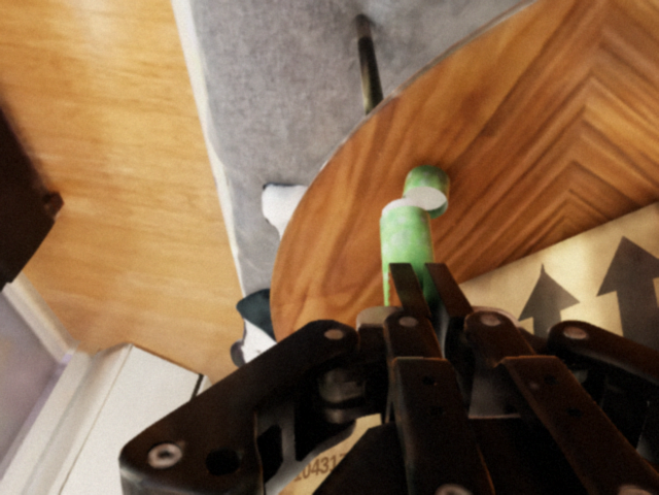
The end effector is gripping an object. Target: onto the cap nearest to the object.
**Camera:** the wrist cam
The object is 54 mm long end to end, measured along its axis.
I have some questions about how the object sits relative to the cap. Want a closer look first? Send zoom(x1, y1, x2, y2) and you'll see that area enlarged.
zoom(290, 90, 520, 320)
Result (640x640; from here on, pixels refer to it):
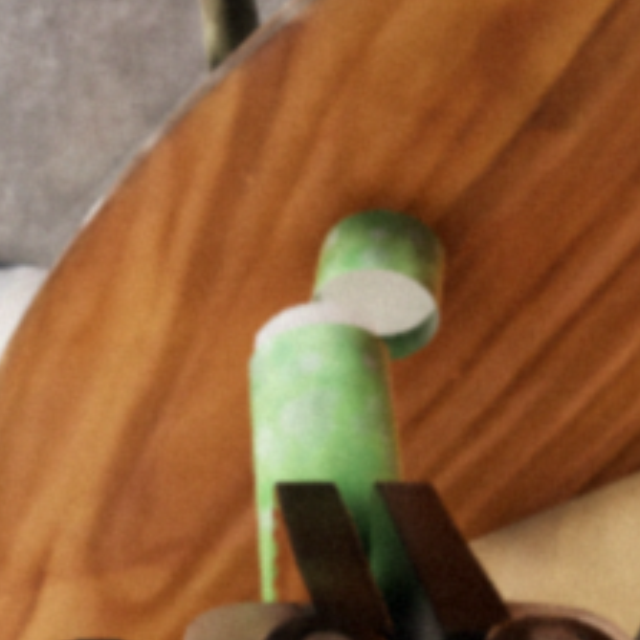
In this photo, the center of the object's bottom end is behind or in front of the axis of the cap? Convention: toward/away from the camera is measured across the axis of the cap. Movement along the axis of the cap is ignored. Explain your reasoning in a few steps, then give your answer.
Leading end at (315, 334), cap at (377, 294)
Gap along the axis ≈ 20.1 mm
Pushed straight on, it lands at (333, 234)
Its miss has a component of 53.7 px toward the viewer
Scale that way ≈ 5.28 px/mm
Offset = 53.7 / 5.28 = 10.2 mm
So: In front
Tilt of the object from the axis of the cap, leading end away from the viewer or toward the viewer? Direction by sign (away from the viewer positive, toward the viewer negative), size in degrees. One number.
-10
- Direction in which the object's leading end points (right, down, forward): [-0.01, -0.86, 0.51]
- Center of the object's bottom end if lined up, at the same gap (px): (363, 394)
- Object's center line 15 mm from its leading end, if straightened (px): (301, 417)
